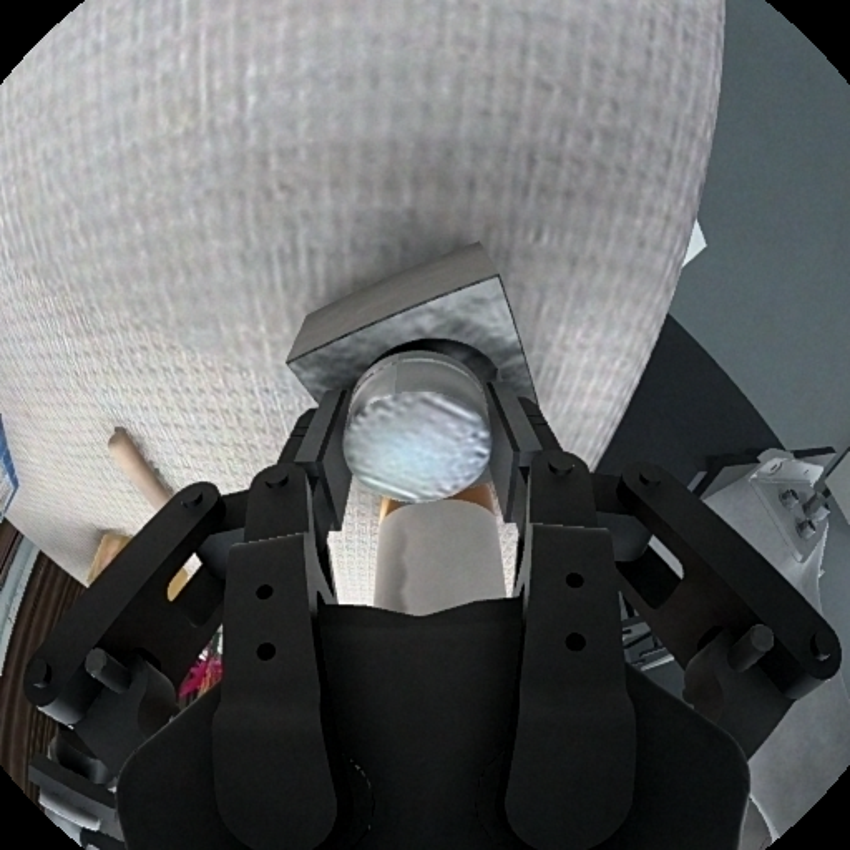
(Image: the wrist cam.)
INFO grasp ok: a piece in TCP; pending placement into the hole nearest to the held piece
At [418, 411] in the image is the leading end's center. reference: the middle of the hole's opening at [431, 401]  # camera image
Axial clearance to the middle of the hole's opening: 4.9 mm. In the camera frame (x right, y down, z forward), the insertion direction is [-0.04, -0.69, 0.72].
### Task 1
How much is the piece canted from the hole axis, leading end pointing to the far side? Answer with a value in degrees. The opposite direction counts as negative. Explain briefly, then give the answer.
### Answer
If it were straight, the piece would be seen about 42° from end-on
It's seen about 35° from end-on
Its tail end leans 42 - 35 = 7° to the near side, so its leading end points to the far side
=> 7

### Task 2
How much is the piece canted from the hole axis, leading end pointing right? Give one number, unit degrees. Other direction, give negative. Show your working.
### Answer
Leading end at [418, 411]
10 mm back along its center line: [419, 432]
If it were straight, that would be at [419, 435]
The difference has a component of 0.1 px left
At about 3.59 px/mm, that's 0.1 / 3.59 = 0.0 mm
Its tail end leans asin(0.0 / 10) = 0° that way
=> 0
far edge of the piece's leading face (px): [422, 461]
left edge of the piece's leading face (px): [351, 416]
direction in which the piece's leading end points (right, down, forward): [-0.03, -0.61, 0.79]
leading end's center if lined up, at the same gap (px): [432, 412]
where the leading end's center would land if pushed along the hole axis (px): [418, 401]
